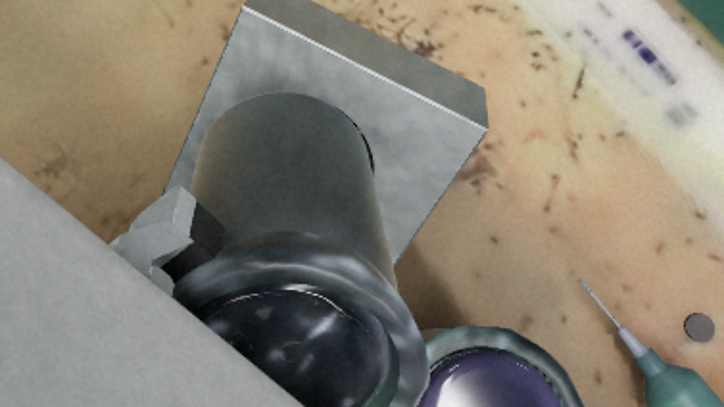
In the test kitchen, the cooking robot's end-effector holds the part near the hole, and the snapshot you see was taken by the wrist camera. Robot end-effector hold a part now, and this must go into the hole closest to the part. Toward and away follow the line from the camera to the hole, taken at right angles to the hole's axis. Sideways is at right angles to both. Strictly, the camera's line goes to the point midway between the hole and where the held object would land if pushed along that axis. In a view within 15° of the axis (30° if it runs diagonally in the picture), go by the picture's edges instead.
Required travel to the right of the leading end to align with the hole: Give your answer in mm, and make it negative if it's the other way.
3.8

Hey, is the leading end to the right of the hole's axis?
no

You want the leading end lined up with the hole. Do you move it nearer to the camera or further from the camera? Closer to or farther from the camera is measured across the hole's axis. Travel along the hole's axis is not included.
further

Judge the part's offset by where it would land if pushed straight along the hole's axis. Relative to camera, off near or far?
Near

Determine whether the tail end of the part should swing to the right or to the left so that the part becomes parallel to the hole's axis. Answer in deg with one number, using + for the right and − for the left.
-12

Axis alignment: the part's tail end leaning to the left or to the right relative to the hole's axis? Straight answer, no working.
right
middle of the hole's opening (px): (294, 166)
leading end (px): (283, 165)
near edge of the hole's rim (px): (323, 100)
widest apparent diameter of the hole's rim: 160 px
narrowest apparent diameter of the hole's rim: 136 px
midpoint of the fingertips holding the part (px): (281, 305)
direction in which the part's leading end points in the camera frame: [0.01, -0.45, 0.90]
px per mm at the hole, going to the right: 2.6
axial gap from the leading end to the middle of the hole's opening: 17.0 mm
